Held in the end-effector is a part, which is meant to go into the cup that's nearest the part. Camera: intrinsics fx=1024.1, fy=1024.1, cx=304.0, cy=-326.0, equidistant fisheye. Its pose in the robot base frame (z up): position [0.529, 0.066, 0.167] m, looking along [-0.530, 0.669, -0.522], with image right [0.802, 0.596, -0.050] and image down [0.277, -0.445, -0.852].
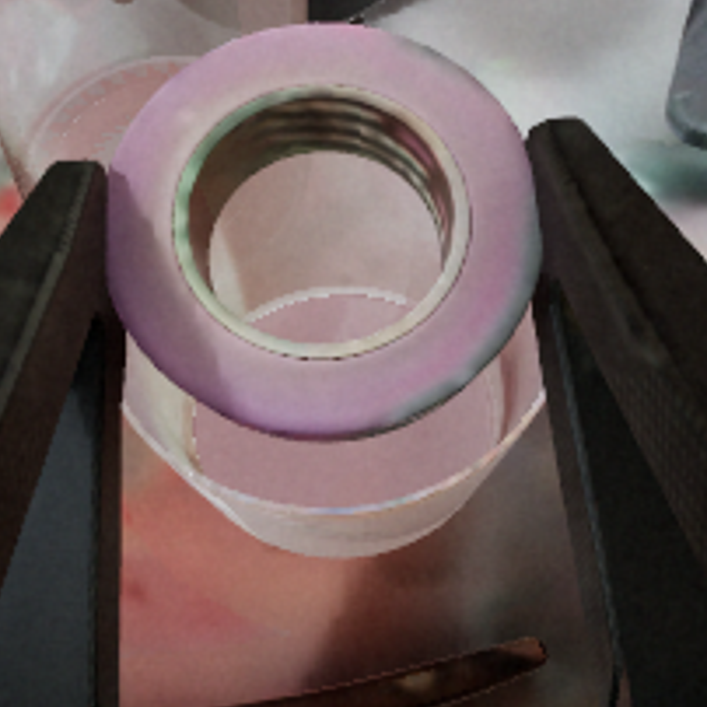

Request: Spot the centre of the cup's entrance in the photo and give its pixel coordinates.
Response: (330, 289)

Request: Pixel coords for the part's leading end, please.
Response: (324, 256)

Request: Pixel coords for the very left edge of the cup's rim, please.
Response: (97, 298)

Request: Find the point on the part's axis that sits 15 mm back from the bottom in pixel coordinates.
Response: (321, 222)

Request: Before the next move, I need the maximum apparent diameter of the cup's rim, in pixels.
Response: 467 px

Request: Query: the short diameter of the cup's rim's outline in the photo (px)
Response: 398 px

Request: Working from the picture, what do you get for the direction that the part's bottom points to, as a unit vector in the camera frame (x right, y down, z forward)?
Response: [0.04, 0.71, 0.70]

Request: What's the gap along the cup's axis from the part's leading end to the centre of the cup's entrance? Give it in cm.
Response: 0.69 cm

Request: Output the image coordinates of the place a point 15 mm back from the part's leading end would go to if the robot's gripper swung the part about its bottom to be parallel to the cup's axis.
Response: (319, 191)

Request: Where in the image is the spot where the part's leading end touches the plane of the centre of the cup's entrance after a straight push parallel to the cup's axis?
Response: (326, 281)

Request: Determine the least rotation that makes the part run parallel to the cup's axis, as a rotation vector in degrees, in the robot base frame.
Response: [-10, -8, 0]

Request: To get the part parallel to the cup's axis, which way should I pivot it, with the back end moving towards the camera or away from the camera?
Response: Away

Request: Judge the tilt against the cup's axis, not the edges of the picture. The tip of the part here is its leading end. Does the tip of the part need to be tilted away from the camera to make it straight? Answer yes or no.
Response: no

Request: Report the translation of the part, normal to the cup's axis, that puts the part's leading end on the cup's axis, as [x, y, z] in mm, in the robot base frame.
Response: [1.1, -0.7, 0.0]

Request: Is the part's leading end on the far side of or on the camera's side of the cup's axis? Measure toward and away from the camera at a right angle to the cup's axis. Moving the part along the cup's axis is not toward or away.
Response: Far side

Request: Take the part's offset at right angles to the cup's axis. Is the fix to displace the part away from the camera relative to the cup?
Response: No

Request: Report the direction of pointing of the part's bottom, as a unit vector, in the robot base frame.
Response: [-0.14, 0.17, -0.97]
